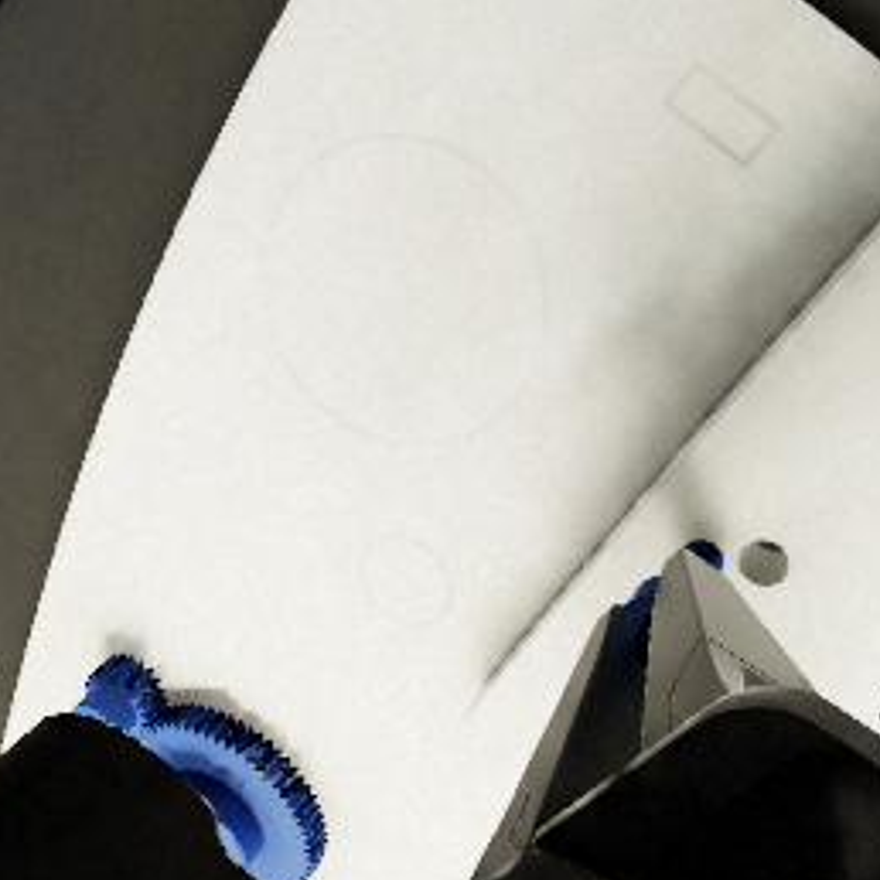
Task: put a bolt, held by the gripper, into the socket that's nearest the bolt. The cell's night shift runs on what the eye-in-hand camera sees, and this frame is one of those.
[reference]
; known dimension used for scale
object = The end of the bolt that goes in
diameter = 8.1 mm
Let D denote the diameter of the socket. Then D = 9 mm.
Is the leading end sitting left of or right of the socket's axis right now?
Left

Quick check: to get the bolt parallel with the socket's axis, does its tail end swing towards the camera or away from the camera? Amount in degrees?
Can't tell exactly from this view: probably between 16° towards and 21° away. I'd look again from closer, or from another side.

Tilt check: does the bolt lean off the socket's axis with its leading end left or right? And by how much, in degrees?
Unclear from this view: probably between 7° left and 30° right. I'd look again from closer, or from another side.
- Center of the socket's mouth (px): [763, 563]
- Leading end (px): [702, 559]
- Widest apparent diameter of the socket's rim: 51 px
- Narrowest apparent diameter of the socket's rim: 45 px
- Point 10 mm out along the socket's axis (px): [754, 590]
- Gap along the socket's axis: 2 mm
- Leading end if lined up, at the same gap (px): [762, 568]
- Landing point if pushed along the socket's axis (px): [704, 554]
